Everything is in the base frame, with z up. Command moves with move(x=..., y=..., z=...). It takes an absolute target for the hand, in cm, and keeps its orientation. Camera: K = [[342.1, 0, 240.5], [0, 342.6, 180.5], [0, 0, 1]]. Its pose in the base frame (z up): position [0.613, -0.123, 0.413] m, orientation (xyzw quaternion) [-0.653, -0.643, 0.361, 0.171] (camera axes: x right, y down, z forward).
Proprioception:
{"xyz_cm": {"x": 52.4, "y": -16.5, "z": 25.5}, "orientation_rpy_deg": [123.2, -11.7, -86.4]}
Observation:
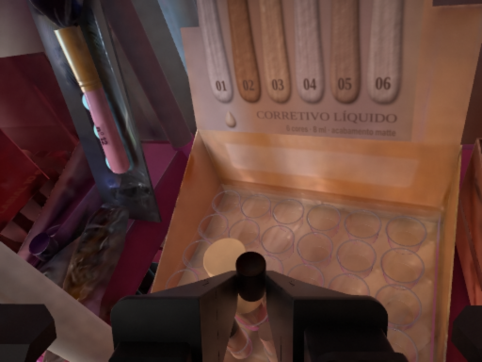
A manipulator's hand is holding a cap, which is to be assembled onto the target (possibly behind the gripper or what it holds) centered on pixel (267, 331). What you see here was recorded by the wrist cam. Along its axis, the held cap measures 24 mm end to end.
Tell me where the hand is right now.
{"x": 52.4, "y": -16.5, "z": 25.5}
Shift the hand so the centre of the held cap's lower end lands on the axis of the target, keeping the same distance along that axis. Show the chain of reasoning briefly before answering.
Now at {"x": 52.4, "y": -16.5, "z": 25.5}
Move by {"x": 0.8, "y": 0.1, "z": 0.0}
x: 52.4 + 0.8 = 53.2
y: -16.5 + 0.1 = -16.4
z: 25.5 + 0.0 = 25.5
=> move(x=53.2, y=-16.4, z=25.5)
